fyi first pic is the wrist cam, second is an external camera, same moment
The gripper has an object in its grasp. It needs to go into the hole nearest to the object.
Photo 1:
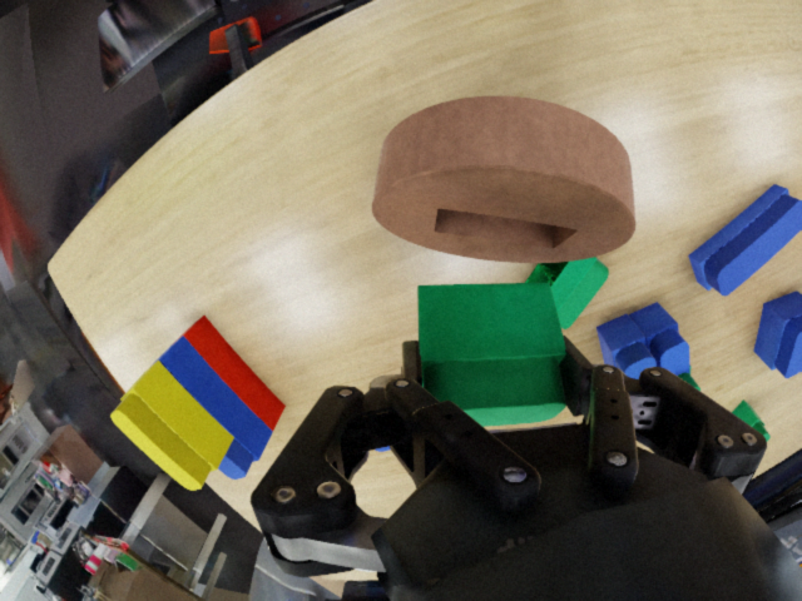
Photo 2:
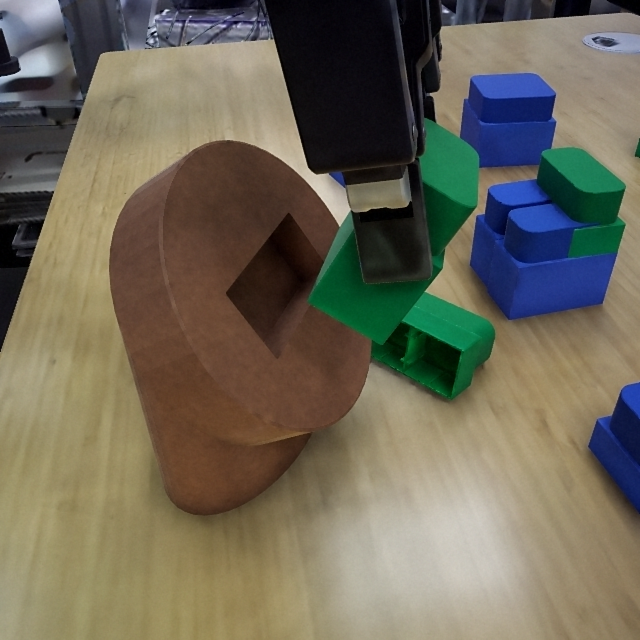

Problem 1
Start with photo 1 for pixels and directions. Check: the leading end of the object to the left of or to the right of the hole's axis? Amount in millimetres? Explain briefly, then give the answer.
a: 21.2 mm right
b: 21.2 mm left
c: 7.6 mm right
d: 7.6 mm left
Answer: Leading end at x=481, y=302, hole at x=502, y=230
Gap along the axis ≈ 34.9 mm
Pushed straight in, it lands at x=487, y=234
Its miss has a component of 15.2 px to the left
Scale that way ≈ 2.0 px/mm
Offset = 15.2 / 2.0 = 7.6 mm
Answer: d

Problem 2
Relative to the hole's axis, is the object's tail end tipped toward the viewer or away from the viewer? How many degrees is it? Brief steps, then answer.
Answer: If it were straight, the object would be seen about 82° from end-on
It's seen about 57° from end-on
Its tail end leans 82 - 57 = 25° toward the viewer, so its leading end points away from the viewer
Answer: 25° toward

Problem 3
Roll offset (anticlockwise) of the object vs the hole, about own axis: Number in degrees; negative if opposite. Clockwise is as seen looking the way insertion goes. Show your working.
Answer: Across its leading end, its midline runs from x=417, y=304 to x=541, y=300
Matched to the hole, that would run from x=417, y=302 to x=540, y=302
So it's rolled about 2° anticlockwise
Answer: 2

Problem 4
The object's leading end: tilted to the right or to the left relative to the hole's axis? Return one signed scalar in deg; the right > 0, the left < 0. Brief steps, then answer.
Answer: Leading end at x=481, y=302
50 mm back along its center line: x=493, y=399
If it were straight, that would be at x=469, y=403
The difference has a component of 23.0 px to the right
At about 2.17 px/mm, that's 23.0 / 2.17 = 10.6 mm
Its tail end leans asin(10.6 / 50) = 12° that way, so its leading end points to the left
Answer: -12

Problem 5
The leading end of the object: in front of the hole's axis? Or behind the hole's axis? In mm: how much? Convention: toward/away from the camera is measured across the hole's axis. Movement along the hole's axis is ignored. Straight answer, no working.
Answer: 9.3 mm behind

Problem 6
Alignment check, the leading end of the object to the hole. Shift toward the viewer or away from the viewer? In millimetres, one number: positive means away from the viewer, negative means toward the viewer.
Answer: -9.3

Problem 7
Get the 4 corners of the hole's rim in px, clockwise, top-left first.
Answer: x=437, y=208, x=578, y=230, x=553, y=248, x=434, y=231

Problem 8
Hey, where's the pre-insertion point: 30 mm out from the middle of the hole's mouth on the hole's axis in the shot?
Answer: x=498, y=290

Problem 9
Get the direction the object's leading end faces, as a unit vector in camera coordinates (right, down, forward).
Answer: [0.00, -0.83, 0.56]

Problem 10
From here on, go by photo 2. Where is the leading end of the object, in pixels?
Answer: x=359, y=280

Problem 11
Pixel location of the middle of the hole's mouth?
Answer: x=283, y=280

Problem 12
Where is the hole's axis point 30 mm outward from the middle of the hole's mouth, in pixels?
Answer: x=339, y=256

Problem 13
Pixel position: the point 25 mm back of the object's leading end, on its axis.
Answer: x=393, y=232

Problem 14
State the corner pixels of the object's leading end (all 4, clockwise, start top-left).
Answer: x=340, y=226, x=401, y=263, x=382, y=346, x=306, y=302

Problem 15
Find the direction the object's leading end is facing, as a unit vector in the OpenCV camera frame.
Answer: [-0.46, 0.68, 0.57]

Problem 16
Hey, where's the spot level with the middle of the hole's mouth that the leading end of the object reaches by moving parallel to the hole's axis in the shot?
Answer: x=292, y=307
